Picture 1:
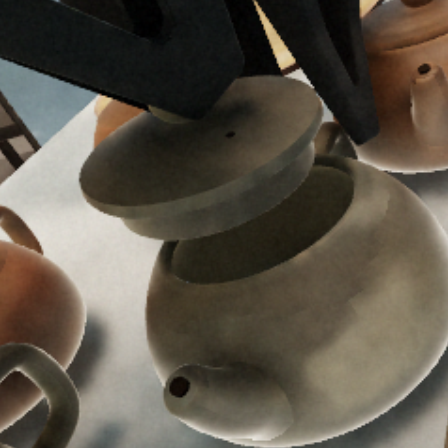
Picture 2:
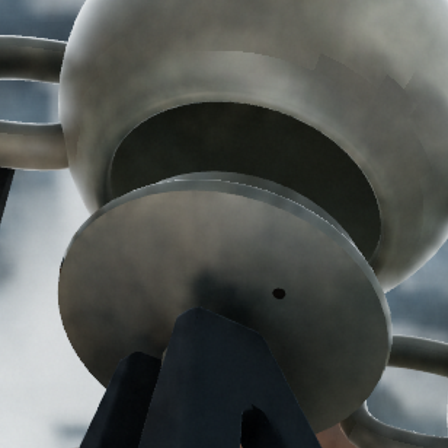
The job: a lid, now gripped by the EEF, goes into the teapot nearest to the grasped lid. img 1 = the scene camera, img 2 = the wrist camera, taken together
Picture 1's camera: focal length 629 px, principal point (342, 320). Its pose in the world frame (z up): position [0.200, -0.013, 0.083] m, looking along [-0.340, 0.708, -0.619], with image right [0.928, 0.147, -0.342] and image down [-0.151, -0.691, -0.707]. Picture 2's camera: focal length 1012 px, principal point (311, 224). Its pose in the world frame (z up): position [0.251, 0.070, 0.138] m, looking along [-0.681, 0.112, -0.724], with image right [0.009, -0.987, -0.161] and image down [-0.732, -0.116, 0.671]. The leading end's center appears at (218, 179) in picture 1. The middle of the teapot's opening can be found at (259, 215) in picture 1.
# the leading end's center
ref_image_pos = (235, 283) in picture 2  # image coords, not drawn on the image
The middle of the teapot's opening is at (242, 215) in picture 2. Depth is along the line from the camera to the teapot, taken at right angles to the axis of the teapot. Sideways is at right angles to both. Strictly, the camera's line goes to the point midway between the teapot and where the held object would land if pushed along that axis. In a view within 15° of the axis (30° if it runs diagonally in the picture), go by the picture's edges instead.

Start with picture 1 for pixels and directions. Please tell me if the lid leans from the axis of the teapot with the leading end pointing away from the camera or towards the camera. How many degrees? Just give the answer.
4 degrees away

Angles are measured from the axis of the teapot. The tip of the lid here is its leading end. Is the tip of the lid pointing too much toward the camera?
No

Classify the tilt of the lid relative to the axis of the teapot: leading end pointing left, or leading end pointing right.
Left

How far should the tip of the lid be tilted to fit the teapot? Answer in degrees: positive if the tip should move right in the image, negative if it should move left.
+5°

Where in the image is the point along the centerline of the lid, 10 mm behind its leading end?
(199, 137)

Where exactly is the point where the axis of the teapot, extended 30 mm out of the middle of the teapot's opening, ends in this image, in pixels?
(193, 90)

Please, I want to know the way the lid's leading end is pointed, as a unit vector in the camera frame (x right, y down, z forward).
[0.24, 0.71, 0.66]

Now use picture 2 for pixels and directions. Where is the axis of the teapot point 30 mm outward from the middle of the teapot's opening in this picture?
(198, 355)

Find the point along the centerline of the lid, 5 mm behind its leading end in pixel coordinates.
(228, 304)

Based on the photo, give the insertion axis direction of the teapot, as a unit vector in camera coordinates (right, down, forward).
[0.16, -0.67, 0.72]

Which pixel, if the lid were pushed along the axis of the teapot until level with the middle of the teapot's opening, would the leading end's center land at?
(250, 234)

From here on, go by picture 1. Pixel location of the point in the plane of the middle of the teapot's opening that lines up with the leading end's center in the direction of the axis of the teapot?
(241, 222)

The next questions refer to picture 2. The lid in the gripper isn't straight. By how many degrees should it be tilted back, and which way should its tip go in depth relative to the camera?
6°, tip toward the camera

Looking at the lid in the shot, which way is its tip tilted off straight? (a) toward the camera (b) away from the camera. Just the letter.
b
